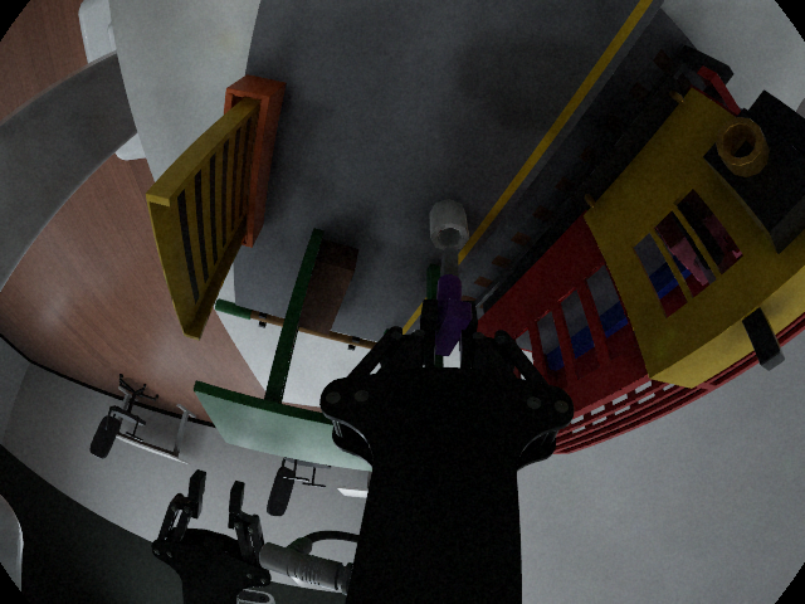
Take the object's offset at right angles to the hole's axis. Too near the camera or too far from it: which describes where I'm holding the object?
Too far from it.
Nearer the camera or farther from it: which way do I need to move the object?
Nearer the camera.
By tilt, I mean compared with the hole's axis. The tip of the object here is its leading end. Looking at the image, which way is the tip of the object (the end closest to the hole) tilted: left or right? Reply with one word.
right
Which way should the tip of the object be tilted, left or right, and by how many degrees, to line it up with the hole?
Left, 3.5 degrees
